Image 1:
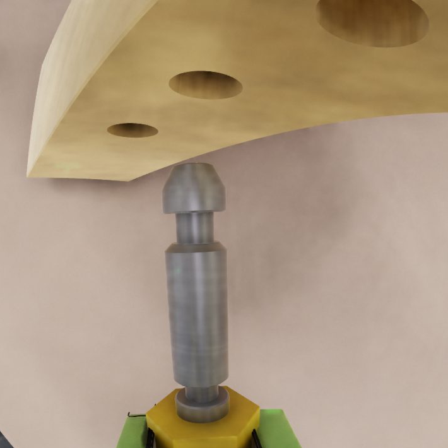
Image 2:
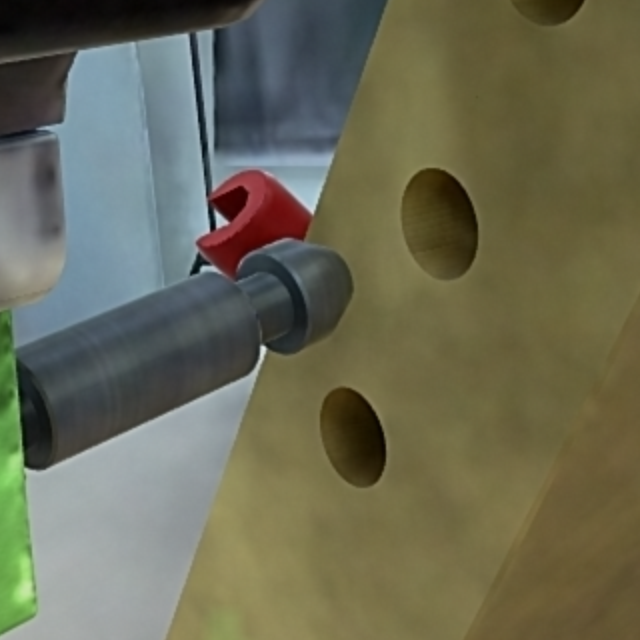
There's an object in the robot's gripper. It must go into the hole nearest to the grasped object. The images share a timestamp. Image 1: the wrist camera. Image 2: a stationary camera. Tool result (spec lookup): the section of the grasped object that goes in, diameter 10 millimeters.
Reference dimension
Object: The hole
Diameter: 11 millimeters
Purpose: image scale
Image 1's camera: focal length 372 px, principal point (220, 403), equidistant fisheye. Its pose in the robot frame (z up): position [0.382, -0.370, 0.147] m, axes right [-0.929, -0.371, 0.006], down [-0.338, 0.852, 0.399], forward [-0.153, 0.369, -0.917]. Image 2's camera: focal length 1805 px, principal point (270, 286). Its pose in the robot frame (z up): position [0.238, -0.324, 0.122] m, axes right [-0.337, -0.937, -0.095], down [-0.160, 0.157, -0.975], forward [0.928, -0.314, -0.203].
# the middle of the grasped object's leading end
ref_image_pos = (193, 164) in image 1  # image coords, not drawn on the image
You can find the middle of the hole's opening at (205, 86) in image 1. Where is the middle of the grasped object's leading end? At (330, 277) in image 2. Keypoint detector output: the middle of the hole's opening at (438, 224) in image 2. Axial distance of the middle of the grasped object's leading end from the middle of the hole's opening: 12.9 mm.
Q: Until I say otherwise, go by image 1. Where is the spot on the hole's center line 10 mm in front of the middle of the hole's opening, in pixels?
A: (199, 143)

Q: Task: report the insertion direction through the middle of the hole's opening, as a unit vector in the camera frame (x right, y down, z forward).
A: [0.08, -0.91, -0.40]

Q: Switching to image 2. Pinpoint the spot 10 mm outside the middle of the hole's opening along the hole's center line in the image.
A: (358, 243)

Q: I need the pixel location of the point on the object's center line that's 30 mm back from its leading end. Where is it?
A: (77, 387)

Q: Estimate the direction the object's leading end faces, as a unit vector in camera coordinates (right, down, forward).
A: [0.72, -0.30, 0.63]

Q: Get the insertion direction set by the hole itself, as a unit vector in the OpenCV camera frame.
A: [0.80, -0.20, 0.57]

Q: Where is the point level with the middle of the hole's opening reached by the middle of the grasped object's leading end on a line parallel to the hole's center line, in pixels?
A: (434, 251)

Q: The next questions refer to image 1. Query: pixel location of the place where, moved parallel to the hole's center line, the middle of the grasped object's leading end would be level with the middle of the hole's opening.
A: (200, 92)

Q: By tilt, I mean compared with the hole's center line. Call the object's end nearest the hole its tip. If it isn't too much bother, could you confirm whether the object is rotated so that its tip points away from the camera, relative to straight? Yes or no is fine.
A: No

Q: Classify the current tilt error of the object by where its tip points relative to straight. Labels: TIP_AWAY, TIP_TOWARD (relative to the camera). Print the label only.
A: TIP_TOWARD

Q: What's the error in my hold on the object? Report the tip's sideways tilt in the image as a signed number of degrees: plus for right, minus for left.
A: -6°

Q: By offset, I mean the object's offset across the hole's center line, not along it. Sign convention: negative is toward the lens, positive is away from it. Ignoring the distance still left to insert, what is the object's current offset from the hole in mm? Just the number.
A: 2.8

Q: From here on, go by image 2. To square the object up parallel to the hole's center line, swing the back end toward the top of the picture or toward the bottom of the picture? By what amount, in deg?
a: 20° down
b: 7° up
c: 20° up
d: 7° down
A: b

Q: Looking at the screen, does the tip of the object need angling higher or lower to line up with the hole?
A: Lower
